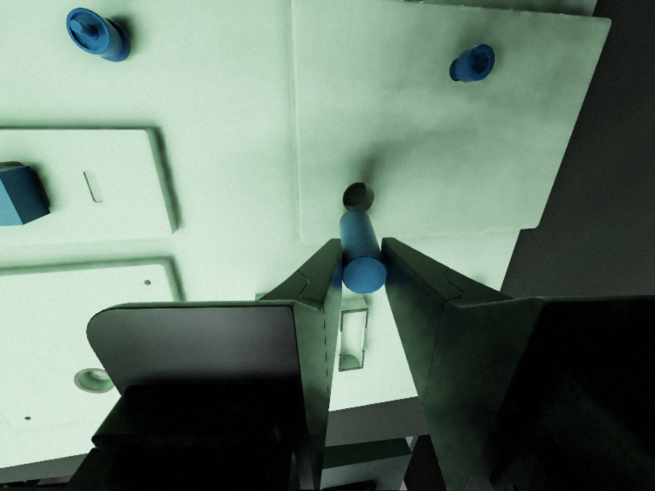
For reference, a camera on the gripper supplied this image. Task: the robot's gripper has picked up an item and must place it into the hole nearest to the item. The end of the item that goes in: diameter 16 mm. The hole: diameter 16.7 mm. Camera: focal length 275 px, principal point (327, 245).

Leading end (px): (355, 223)
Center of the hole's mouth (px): (358, 198)
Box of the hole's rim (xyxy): [343, 182, 374, 213]
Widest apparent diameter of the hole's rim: 33 px
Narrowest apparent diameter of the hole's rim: 29 px
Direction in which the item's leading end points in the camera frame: [0.02, -0.44, 0.90]
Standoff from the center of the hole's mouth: 8.1 mm
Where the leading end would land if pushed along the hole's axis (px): (350, 218)

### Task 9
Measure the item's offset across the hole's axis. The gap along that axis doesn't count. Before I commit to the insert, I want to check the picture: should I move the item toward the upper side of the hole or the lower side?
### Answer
Move it toward the upper side in the picture.

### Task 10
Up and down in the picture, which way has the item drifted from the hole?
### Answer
Down

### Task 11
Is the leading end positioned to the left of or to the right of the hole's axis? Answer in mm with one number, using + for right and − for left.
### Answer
-3.8

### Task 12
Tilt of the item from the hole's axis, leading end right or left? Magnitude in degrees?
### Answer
12° right
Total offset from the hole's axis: 11.5 mm
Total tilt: 12°
